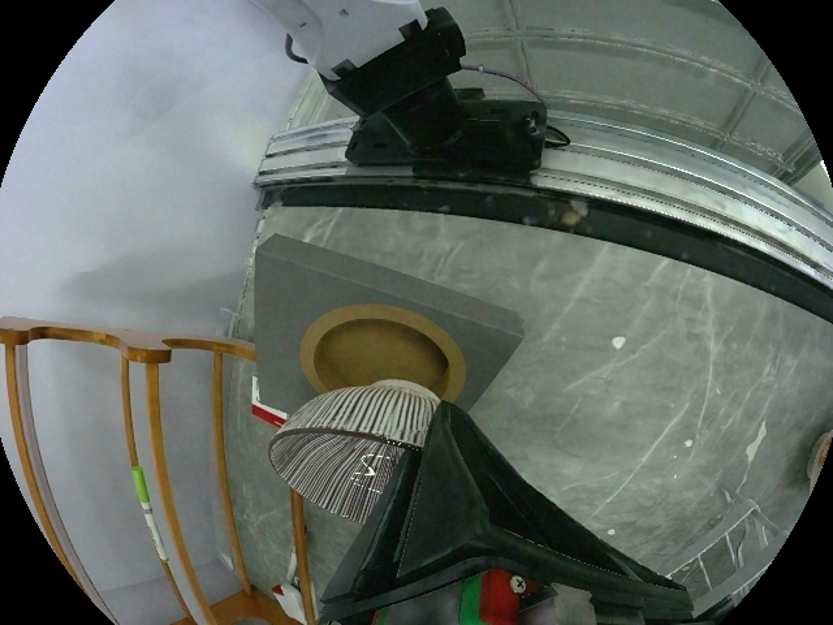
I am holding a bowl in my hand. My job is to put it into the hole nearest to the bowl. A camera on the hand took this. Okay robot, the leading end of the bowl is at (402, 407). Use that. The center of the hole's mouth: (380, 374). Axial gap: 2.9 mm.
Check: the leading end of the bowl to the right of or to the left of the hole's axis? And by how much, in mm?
right, 15.3 mm

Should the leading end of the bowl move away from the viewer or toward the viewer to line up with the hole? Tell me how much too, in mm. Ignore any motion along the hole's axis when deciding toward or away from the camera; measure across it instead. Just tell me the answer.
toward, 22.6 mm

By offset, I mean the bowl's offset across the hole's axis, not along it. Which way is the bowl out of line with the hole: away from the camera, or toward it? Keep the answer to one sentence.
It is out of line away from the camera.

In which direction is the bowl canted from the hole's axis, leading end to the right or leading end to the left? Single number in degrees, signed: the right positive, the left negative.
+6
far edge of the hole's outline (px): (376, 414)
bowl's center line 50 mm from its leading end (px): (382, 482)
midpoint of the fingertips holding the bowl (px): (461, 430)
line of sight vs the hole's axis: 48°
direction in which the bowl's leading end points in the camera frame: [0.16, -0.53, 0.83]
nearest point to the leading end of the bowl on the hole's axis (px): (379, 378)
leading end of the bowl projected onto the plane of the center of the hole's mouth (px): (403, 404)
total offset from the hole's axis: 27.3 mm
